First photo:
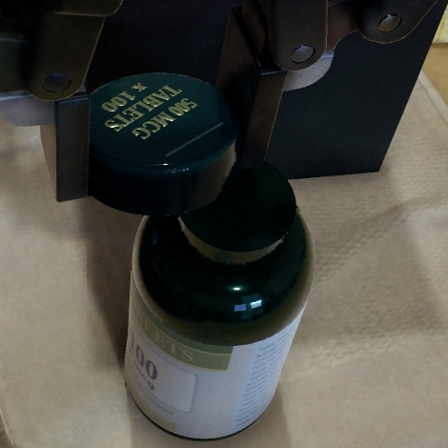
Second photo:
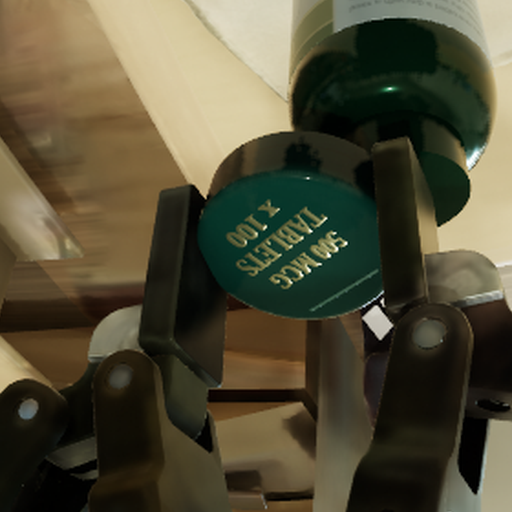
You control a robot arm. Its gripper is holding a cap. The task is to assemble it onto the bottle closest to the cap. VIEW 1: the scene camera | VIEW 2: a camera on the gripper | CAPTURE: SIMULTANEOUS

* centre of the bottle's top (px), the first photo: (236, 200)
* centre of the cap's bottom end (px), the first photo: (158, 162)
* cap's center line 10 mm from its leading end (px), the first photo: (157, 130)
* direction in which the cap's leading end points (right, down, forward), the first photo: [-0.03, 0.77, 0.64]
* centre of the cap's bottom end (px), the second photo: (305, 208)
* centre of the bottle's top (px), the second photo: (400, 196)
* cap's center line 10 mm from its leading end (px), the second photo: (299, 240)
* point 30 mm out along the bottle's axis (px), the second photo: (409, 316)
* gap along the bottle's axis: 6.6 mm
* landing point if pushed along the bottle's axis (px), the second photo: (306, 183)
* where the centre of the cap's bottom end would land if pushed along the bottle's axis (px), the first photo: (157, 178)
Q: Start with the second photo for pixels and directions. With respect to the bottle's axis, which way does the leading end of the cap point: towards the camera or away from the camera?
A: away
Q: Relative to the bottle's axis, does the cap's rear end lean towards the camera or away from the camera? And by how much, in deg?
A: 13° towards
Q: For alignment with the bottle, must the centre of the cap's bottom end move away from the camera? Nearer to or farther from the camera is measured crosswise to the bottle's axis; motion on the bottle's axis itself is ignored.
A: yes
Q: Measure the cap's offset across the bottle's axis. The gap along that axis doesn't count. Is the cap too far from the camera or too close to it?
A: Too close to the camera, by 5.5 mm.
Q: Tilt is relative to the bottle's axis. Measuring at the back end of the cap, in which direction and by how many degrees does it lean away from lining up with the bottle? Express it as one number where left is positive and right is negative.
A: +5°
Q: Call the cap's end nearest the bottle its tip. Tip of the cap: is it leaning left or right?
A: Right.
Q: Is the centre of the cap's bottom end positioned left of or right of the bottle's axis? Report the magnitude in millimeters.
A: 20.0 mm left
